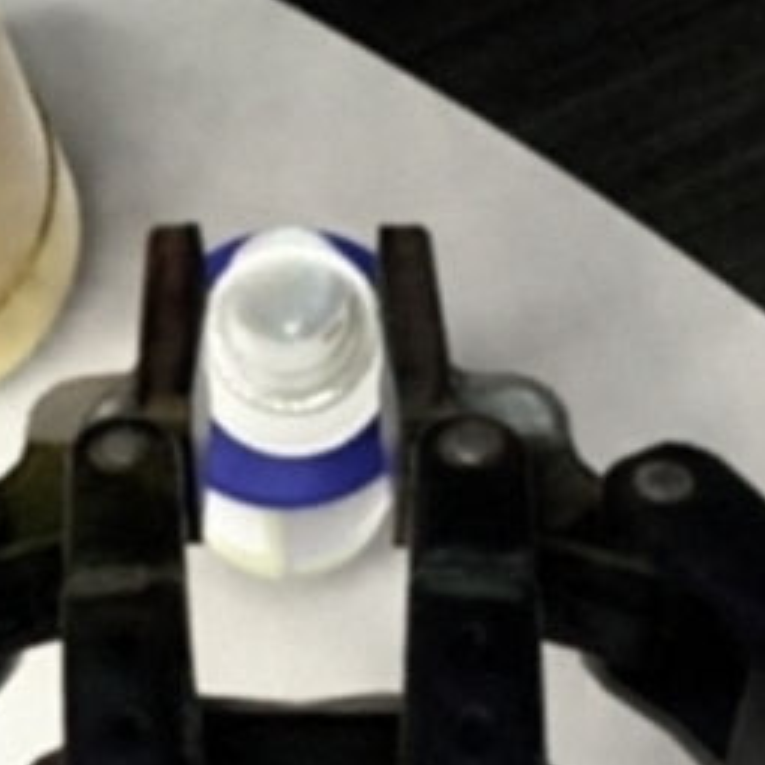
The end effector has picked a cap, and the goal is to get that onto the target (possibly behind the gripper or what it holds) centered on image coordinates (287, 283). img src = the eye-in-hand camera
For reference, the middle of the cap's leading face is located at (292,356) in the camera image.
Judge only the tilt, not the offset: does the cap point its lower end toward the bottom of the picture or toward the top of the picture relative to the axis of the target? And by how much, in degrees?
7 degrees up
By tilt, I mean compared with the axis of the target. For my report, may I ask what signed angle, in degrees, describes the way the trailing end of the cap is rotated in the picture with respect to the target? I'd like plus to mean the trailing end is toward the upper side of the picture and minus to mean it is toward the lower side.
-7°
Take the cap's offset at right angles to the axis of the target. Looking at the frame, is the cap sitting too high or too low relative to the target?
Too low
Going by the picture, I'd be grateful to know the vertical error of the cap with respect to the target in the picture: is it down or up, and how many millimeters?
Down, 11.6 mm
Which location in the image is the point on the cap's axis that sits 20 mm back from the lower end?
(292,340)
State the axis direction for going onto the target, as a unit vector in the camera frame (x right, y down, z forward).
[0.05, 0.21, 0.98]
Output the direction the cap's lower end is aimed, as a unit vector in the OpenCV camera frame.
[0.06, 0.09, 0.99]
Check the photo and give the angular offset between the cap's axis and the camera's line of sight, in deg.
6
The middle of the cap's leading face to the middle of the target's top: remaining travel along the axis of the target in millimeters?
4.2 mm
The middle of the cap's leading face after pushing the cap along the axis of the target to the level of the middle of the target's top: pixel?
(292,362)
